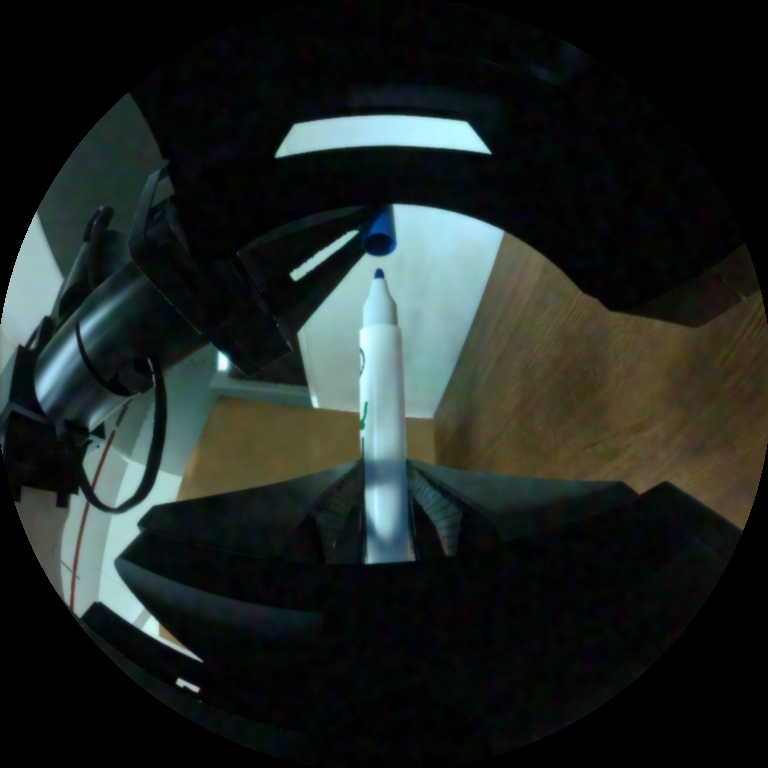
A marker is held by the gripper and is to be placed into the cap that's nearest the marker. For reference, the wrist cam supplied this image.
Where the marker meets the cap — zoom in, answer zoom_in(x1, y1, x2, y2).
zoom_in(320, 170, 460, 310)
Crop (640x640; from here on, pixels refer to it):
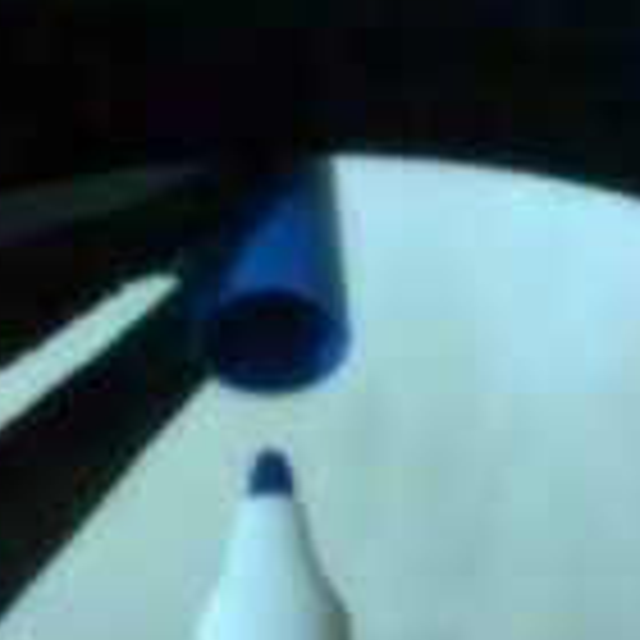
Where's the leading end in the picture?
(270, 451)
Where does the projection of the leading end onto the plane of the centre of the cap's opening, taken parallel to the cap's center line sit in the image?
(270, 345)
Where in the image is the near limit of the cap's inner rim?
(269, 288)
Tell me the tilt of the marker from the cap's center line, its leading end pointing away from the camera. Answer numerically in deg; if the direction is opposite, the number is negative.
-9
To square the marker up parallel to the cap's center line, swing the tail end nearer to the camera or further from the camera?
Nearer
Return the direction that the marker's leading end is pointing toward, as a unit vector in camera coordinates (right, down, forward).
[-0.03, -0.99, 0.16]
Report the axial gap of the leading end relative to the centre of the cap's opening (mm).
15 mm
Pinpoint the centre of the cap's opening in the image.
(269, 341)
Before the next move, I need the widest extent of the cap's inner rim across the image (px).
141 px
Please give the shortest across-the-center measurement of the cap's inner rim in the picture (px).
101 px
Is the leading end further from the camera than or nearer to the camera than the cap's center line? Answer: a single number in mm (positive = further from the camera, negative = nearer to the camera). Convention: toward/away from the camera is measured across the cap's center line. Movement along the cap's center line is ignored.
1
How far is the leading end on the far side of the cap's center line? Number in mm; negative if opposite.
1
